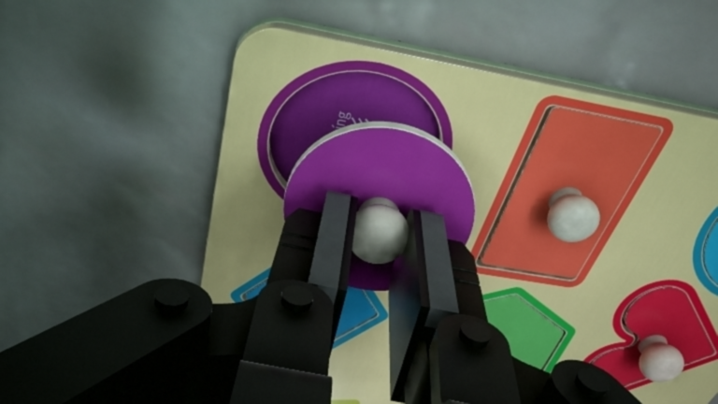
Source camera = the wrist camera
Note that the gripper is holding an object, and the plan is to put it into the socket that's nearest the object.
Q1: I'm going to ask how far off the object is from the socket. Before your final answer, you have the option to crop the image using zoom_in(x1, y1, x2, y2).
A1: zoom_in(180, 40, 510, 370)
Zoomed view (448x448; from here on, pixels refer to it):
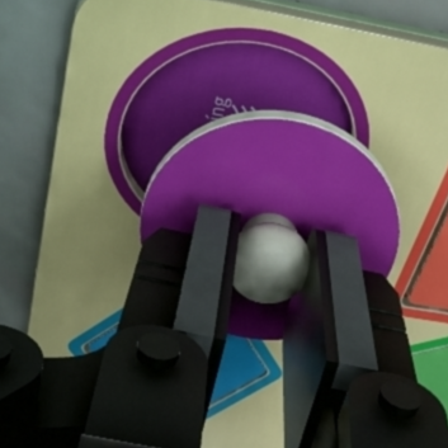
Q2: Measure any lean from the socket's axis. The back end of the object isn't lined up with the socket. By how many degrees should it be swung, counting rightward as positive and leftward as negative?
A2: +4°
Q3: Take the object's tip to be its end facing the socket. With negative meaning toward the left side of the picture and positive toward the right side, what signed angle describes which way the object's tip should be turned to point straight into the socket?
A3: -4°
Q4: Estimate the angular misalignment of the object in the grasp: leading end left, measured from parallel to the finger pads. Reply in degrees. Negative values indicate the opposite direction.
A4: 1
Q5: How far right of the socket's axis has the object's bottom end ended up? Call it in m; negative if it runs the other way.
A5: 0.004
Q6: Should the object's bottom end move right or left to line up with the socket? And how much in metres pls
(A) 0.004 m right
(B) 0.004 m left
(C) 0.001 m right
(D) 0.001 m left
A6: B
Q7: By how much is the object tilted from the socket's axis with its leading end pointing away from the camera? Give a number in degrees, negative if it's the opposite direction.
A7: 7
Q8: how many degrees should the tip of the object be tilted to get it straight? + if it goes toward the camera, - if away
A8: +7°
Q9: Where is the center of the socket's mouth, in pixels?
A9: (237, 148)
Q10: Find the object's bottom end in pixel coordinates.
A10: (269, 226)
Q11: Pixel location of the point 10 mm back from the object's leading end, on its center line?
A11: (268, 259)
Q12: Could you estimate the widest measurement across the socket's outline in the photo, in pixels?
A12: 234 px
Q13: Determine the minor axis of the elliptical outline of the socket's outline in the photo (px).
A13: 195 px
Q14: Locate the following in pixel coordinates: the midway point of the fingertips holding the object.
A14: (262, 293)
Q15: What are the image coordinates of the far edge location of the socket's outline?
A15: (245, 239)
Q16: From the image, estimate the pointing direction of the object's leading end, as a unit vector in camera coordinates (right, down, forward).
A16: [0.04, -0.51, 0.86]
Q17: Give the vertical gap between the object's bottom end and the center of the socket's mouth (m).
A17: 0.024 m
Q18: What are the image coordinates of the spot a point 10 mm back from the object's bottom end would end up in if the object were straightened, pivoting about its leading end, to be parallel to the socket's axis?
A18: (273, 266)
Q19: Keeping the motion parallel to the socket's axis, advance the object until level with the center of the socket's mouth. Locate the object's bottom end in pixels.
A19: (261, 146)
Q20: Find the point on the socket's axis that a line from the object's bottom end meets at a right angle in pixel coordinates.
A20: (242, 228)
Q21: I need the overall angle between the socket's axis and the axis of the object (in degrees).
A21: 8°
